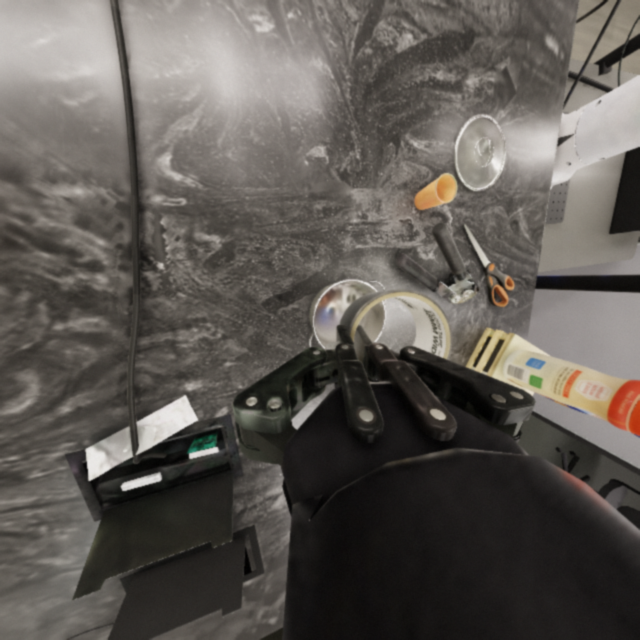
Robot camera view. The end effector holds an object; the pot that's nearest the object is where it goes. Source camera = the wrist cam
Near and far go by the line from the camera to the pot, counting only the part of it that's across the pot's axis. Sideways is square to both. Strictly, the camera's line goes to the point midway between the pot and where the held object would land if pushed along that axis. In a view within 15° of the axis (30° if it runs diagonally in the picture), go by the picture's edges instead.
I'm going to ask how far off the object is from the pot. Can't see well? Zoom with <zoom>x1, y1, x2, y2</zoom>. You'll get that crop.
<zoom>260, 180, 470, 390</zoom>
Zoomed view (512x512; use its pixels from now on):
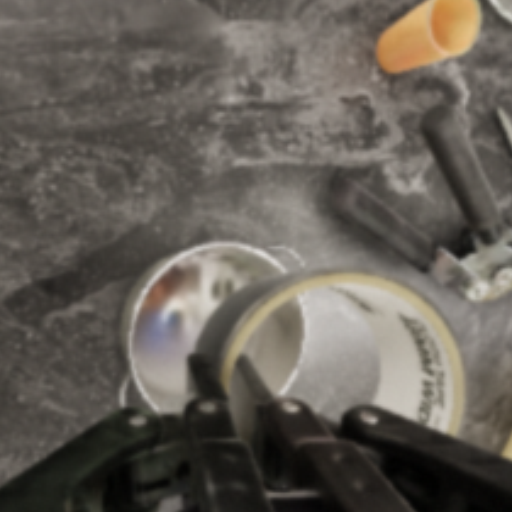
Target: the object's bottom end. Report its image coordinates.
(292, 375)
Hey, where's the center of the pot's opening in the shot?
(222, 340)
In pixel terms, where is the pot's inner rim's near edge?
(141, 303)
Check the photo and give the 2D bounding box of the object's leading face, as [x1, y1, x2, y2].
[190, 272, 392, 472]
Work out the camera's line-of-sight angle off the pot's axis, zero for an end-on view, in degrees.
27
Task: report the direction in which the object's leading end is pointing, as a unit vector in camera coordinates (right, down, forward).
[-0.04, -0.11, 0.99]
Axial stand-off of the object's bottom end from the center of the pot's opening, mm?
Hard to tell at this size: about 96 to 128 mm. A closer look would settle it.
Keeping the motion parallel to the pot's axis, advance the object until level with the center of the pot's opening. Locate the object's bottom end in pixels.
(203, 333)
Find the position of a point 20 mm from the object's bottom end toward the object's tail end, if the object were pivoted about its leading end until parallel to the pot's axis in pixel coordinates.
(320, 388)
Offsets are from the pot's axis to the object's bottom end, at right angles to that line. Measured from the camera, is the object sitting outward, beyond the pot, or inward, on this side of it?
Inward
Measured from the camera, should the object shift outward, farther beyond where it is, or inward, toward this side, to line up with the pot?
Outward
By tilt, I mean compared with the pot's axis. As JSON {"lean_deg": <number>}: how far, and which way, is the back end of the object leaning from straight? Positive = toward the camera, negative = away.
{"lean_deg": 14}
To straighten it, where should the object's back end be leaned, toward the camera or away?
It should be leaned away from the camera.
